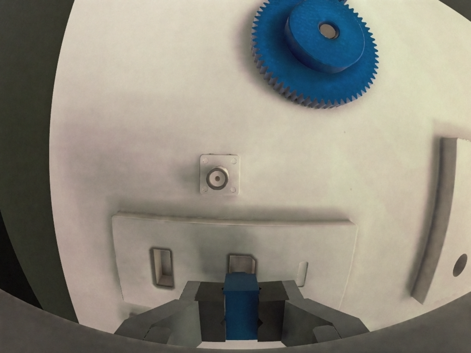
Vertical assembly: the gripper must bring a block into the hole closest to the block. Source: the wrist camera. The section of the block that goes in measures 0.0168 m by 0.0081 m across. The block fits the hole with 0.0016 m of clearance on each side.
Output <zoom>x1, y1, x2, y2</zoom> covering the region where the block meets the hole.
<zoom>180, 213, 320, 353</zoom>
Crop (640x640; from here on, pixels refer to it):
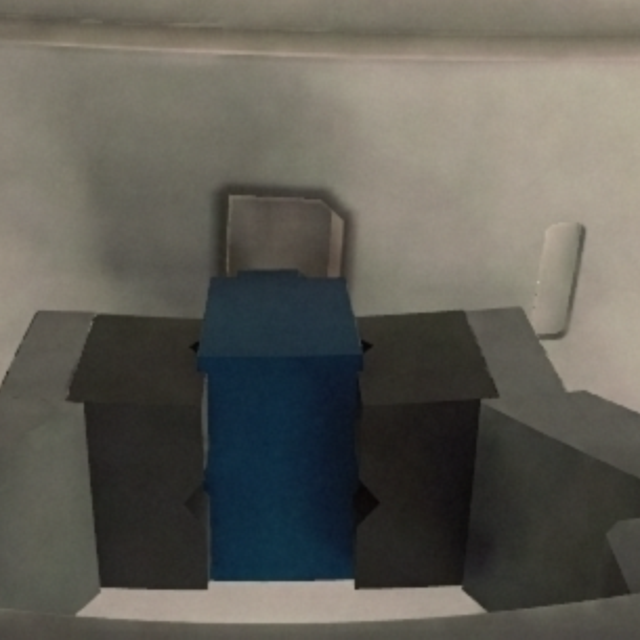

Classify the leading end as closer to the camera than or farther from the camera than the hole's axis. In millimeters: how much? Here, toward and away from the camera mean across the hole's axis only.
4.4 mm farther

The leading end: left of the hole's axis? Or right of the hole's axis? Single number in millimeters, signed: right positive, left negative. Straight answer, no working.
-0.6

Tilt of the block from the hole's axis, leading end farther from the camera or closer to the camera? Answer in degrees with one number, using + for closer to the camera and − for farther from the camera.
-10

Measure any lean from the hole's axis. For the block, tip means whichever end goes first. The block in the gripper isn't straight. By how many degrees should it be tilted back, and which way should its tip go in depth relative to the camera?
10°, tip toward the camera

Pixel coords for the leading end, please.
(279, 346)

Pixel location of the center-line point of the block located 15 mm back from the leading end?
(281, 414)

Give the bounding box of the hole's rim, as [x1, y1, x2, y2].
[224, 197, 343, 365]

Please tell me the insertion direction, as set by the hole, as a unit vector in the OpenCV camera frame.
[0.01, -0.11, 0.99]

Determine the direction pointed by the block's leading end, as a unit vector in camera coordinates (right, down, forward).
[0.01, 0.07, 1.00]

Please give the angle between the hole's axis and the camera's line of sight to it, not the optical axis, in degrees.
31

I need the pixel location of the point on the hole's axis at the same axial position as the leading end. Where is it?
(284, 309)

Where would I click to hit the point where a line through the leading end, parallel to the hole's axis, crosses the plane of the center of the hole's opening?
(278, 321)

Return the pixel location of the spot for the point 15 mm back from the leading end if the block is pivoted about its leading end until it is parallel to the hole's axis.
(281, 439)
